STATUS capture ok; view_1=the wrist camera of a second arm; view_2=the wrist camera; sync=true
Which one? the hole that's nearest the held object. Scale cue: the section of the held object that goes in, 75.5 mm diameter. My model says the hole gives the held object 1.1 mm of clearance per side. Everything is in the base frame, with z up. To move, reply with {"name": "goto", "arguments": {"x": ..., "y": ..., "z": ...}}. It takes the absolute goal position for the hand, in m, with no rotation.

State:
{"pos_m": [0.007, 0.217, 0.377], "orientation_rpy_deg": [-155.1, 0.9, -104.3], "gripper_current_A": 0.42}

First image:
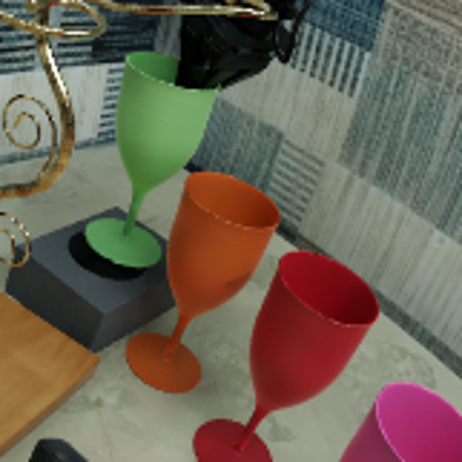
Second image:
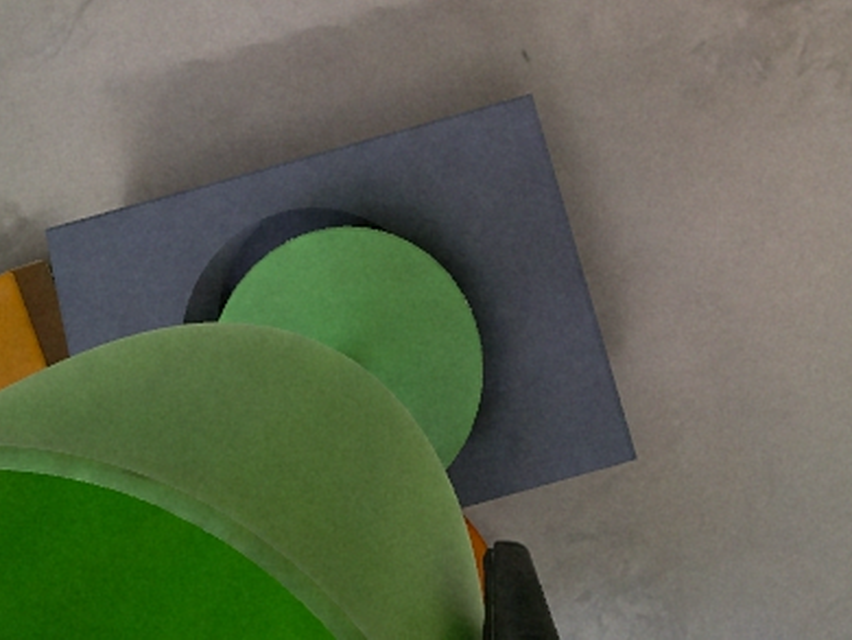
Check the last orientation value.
[-155.1, 0.9, -104.3]
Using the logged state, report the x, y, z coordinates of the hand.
[0.007, 0.217, 0.377]
